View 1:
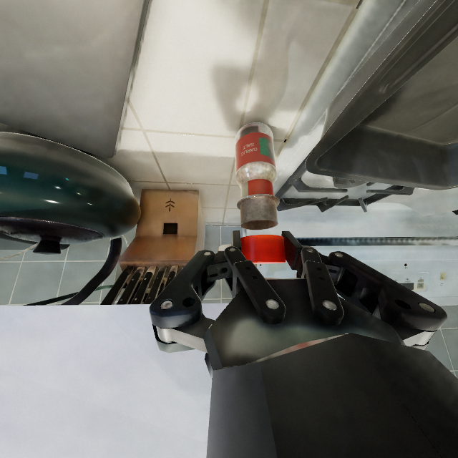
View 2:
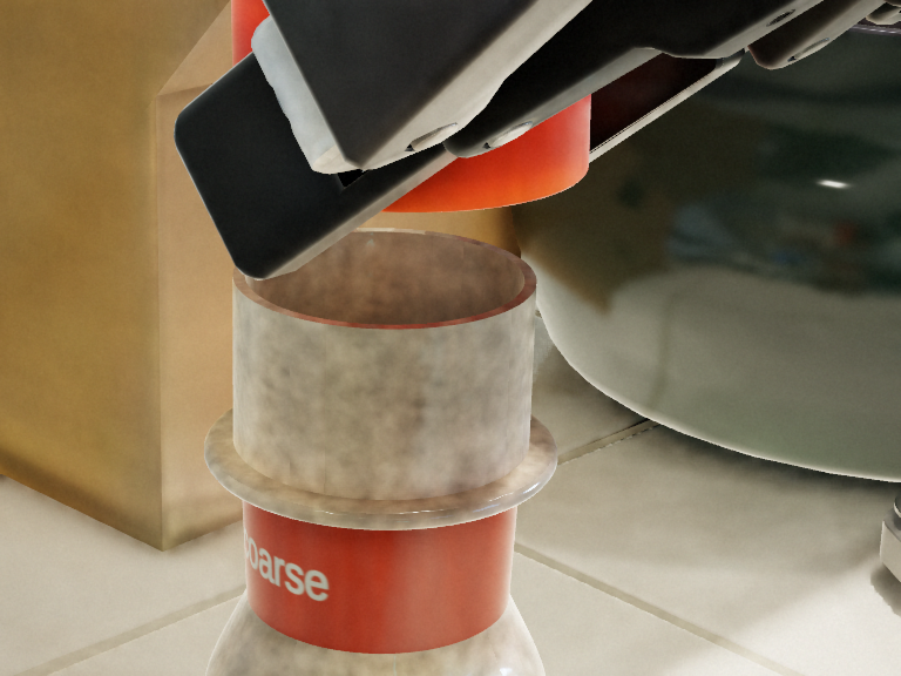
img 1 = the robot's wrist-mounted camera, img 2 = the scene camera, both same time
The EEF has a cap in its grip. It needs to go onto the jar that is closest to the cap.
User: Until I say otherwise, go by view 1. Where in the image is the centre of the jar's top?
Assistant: [259, 225]
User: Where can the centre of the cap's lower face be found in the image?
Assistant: [260, 238]
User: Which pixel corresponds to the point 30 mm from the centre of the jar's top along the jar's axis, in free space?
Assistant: [261, 254]
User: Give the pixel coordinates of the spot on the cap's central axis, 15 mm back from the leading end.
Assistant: [261, 254]
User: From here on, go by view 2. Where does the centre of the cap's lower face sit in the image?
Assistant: [411, 165]
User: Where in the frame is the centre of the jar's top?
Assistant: [385, 275]
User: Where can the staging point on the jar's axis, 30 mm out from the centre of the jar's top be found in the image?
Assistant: [390, 37]
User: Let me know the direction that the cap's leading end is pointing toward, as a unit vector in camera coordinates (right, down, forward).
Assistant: [-0.01, 0.94, 0.33]
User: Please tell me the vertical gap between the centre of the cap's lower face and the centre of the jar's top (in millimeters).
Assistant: 15.0
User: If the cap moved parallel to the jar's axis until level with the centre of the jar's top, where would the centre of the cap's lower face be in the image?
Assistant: [408, 282]
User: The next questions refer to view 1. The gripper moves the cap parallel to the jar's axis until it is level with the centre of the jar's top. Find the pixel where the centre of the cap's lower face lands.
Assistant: [259, 224]
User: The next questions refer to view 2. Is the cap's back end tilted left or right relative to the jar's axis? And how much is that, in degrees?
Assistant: 1.2° left
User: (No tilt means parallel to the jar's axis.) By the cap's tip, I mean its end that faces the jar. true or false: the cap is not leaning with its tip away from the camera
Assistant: true
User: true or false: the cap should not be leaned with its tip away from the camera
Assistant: false
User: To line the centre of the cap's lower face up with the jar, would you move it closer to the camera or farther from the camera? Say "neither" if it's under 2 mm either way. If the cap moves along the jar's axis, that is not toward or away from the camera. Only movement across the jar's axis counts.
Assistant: farther
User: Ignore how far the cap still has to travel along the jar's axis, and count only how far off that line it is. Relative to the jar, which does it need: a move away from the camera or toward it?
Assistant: away
